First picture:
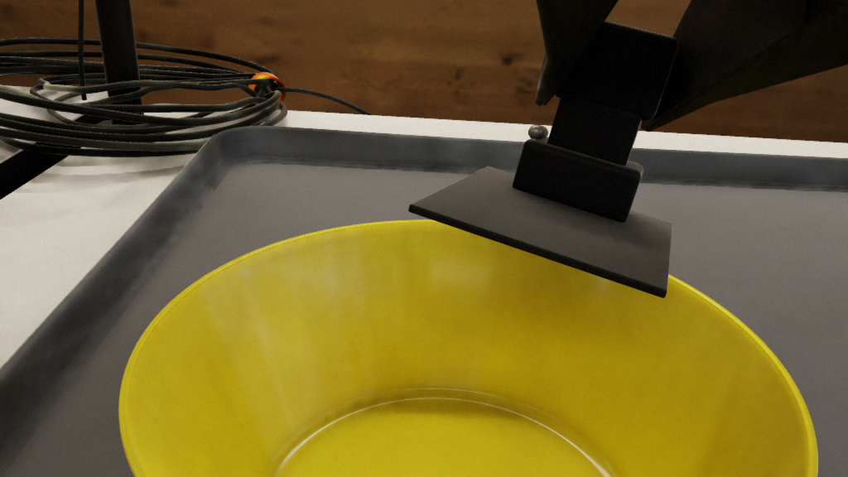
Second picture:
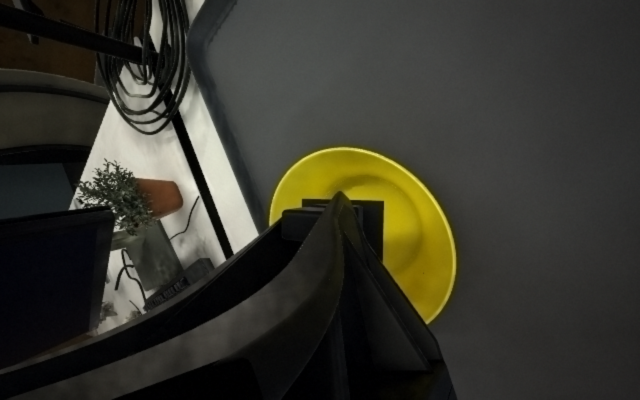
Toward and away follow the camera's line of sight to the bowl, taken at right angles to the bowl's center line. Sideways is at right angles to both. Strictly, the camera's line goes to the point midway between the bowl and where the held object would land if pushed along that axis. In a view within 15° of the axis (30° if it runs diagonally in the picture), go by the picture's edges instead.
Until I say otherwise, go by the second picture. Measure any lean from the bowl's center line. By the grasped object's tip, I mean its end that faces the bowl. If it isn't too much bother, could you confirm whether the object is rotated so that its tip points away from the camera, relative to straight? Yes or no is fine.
Yes

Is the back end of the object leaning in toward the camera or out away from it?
toward

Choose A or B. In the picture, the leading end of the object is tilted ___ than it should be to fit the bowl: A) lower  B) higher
A

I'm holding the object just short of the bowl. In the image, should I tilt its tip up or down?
Up

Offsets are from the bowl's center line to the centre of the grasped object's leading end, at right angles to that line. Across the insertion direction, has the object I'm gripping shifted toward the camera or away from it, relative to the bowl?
It has shifted toward the camera.

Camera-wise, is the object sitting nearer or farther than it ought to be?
nearer

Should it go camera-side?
No.
